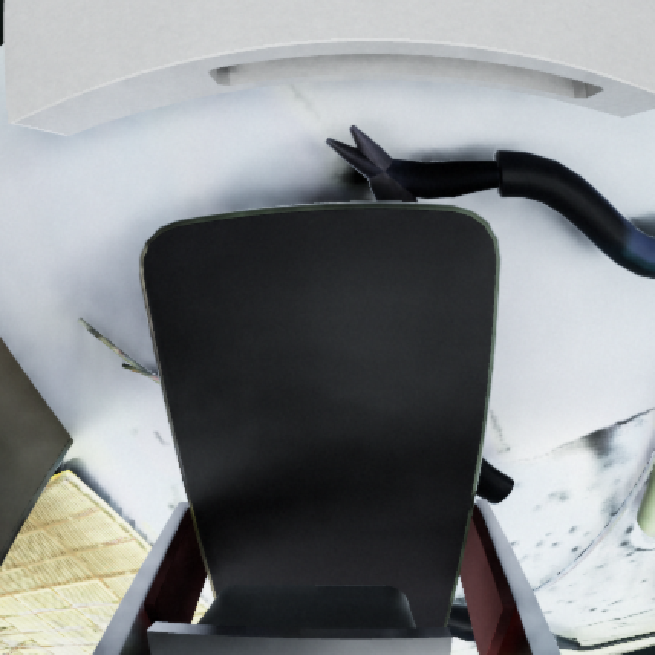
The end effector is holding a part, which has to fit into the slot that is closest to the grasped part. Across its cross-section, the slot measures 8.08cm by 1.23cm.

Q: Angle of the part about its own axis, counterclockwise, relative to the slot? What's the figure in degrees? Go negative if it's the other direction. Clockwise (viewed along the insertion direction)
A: -1
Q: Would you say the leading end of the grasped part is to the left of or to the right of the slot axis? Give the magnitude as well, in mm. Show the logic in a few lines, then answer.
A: Leading end at (313, 204), slot at (413, 65)
Gap along the axis ≈ 31.4 mm
Pushed straight in, it lands at (301, 75)
Its miss has a component of 114.1 px left
Scale that way ≈ 4.92 px/mm
Offset = 114.1 / 4.92 = 23.2 mm
Answer: Left, 23.2 mm
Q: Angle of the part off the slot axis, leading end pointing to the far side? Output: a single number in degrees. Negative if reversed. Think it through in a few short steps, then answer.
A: If it were straight, the part would be seen about 85° from end-on
It's seen about 88° from end-on
Its tail end leans 88 - 85 = 3° to the far side, so its leading end points to the near side
Answer: -3
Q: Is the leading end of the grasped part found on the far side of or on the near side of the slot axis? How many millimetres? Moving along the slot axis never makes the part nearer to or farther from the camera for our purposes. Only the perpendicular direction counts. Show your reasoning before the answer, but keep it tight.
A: Leading end at (313, 204), slot at (413, 65)
Gap along the axis ≈ 31.4 mm
Pushed straight in, it lands at (301, 75)
Its miss has a component of 5.7 px to the far side
Scale that way ≈ 1.57 px/mm
Offset = 5.7 / 1.57 = 3.6 mm
Answer: Far side, 3.6 mm
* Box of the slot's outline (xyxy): [205, 70, 607, 100]
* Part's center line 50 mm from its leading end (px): (326, 411)
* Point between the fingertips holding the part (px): (331, 535)
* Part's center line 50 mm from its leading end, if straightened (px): (327, 414)
